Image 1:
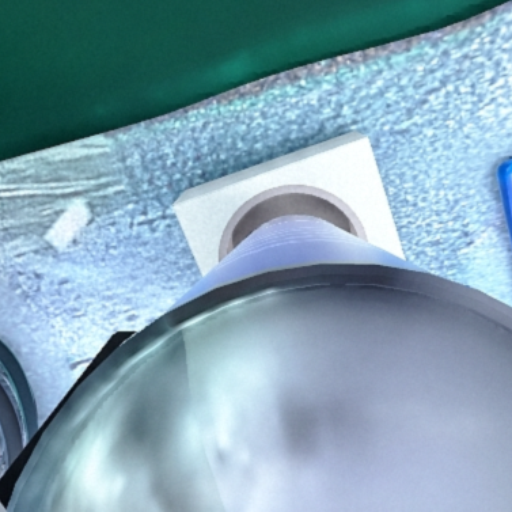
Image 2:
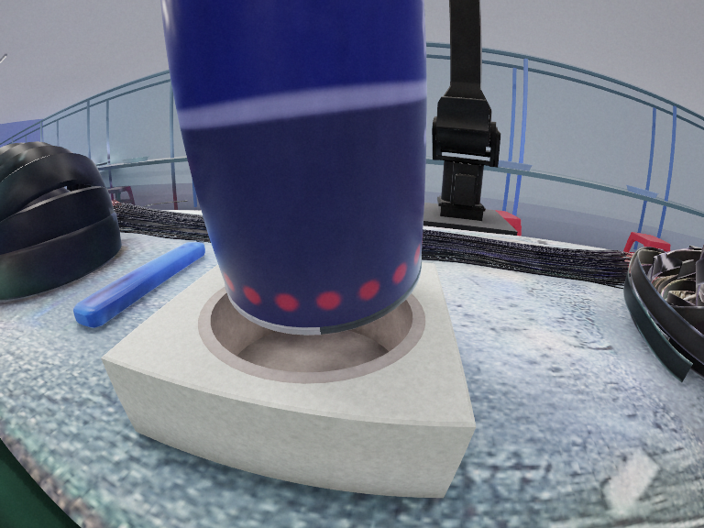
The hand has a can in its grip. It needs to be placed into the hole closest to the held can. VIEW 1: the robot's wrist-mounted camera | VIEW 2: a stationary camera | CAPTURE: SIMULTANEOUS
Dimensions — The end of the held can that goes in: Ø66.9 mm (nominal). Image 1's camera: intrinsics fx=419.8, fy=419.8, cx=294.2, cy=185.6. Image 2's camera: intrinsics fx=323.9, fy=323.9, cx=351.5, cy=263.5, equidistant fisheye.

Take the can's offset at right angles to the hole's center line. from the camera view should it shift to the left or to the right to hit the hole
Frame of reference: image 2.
to the left
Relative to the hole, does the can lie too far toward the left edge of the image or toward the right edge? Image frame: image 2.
It lies too far toward the right edge.
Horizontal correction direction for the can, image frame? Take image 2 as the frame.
left
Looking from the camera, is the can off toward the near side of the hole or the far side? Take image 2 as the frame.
Far side
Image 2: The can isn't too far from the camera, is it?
Yes, it is.
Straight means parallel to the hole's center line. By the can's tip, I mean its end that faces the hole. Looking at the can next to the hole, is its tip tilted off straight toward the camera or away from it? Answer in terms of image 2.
Its tip is tilted off away from the camera.
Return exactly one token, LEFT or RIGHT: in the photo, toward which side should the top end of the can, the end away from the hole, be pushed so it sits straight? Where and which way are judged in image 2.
RIGHT
